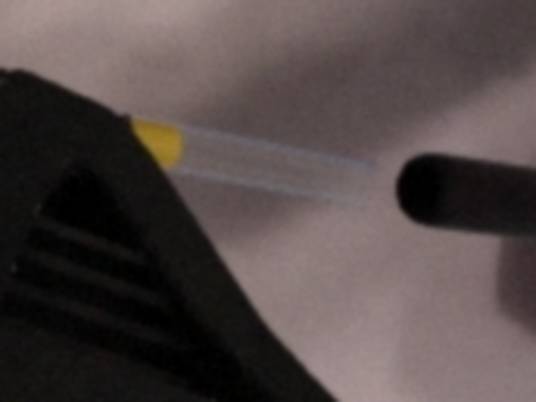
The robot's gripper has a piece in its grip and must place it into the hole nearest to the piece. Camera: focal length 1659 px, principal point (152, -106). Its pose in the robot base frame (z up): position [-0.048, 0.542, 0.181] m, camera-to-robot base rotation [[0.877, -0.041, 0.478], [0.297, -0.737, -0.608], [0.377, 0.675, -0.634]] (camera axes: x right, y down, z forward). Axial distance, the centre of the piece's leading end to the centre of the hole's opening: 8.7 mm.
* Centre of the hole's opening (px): (420, 188)
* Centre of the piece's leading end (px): (371, 185)
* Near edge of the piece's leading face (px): (386, 188)
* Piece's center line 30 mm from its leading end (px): (176, 148)
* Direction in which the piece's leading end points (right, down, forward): [0.81, 0.24, 0.54]
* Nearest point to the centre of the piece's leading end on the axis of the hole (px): (373, 180)
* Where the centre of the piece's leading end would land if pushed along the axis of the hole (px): (418, 193)
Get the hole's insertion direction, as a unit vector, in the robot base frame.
[0.95, -0.31, 0.05]
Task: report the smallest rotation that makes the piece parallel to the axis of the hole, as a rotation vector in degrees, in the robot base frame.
[1, 4, -3]
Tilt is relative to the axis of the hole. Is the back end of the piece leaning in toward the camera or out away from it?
away
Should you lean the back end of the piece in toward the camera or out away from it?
toward
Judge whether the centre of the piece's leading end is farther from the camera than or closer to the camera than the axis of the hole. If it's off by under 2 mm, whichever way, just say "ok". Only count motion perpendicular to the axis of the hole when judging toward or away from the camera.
ok
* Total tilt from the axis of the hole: 5°
